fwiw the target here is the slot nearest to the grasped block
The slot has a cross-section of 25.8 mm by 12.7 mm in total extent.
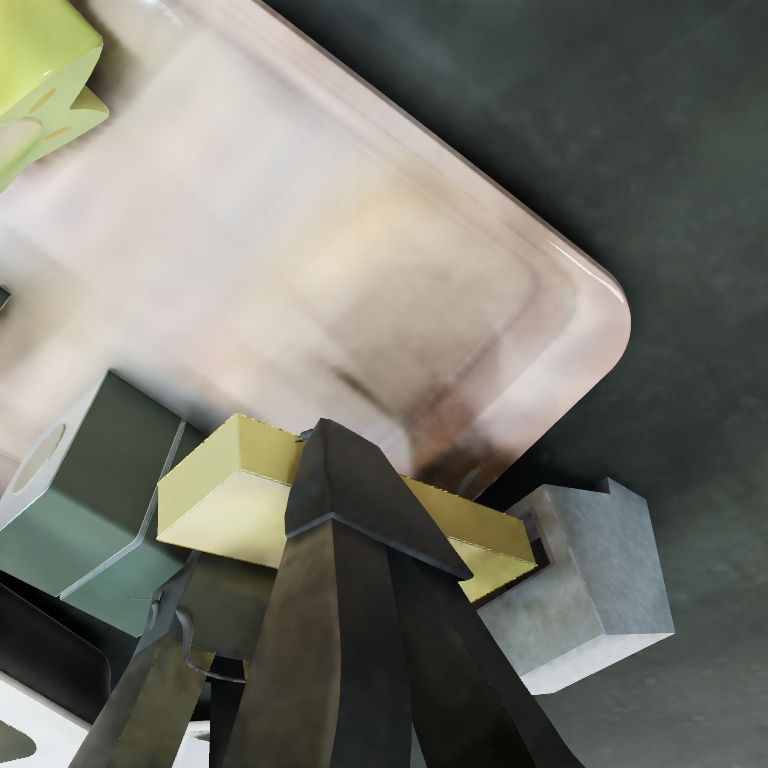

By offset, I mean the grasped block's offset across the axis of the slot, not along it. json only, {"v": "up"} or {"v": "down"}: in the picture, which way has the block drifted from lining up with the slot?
{"v": "down"}

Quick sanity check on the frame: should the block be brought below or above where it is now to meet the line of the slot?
Above

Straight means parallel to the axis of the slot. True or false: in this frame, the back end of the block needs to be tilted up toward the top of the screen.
False

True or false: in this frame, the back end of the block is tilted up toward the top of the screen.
True

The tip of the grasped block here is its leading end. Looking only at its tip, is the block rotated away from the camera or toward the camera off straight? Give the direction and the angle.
Away from the camera, 3°

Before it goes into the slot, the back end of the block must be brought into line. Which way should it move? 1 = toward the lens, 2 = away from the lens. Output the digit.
2

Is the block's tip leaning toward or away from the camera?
It's leaning away from the camera.

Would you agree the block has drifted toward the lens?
Yes
